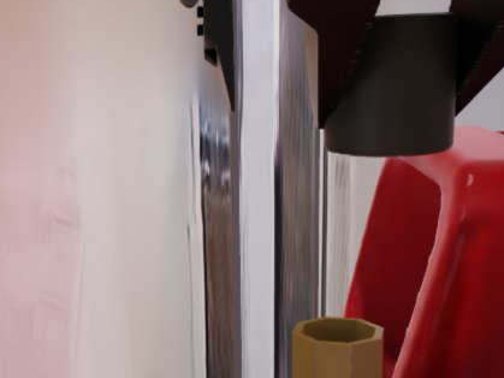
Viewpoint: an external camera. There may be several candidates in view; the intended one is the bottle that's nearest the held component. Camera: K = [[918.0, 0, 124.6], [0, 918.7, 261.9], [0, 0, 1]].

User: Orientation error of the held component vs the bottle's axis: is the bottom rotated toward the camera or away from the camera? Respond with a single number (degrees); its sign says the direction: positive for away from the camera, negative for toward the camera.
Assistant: 0
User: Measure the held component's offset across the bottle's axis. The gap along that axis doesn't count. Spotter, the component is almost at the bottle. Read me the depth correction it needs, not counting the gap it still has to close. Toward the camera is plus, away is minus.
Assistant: -3 mm
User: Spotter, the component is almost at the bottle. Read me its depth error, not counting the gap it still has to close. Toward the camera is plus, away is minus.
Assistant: +3 mm
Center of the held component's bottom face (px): [387, 149]
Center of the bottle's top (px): [337, 330]
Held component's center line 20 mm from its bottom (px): [389, 33]
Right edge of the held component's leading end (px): [453, 148]
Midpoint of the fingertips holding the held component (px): [376, 121]
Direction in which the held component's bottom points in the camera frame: [0.05, 0.97, 0.24]
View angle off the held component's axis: 83°
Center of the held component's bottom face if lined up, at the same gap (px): [339, 148]
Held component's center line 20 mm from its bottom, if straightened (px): [390, 33]
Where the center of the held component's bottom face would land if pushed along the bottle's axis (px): [382, 336]
